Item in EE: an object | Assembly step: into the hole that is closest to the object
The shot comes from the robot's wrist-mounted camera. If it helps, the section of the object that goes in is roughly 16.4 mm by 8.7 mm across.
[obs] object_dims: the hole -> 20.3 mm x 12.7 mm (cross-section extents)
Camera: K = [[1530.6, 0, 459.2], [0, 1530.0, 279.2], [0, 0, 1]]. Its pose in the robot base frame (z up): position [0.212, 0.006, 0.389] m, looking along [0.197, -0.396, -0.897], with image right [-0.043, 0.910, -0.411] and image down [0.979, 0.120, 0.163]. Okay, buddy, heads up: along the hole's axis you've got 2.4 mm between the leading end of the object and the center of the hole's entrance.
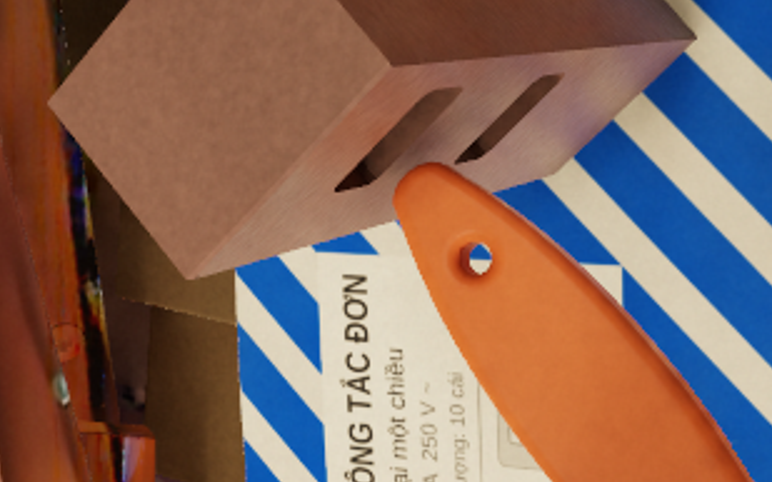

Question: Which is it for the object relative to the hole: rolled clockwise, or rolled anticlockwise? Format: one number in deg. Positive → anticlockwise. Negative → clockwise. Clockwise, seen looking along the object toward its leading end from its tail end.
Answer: -15

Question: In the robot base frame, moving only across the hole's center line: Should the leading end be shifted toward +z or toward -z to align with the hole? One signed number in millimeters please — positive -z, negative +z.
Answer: -8.5

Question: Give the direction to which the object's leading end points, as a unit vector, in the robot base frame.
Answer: [-0.70, -0.72, -0.01]

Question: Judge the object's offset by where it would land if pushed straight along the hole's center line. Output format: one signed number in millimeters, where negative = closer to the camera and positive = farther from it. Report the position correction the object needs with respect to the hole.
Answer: -10.0

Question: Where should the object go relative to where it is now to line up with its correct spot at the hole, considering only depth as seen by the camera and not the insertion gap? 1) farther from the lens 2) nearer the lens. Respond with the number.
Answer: 2

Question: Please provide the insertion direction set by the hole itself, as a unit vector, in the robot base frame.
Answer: [-0.69, -0.72, 0.00]
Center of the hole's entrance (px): (399, 139)
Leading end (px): (411, 173)
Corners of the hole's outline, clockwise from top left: (428, 90), (469, 85), (372, 184), (328, 194)
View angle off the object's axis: 77 degrees
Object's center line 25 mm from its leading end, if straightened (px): (526, 311)
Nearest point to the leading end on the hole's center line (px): (410, 152)
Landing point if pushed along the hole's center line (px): (401, 160)
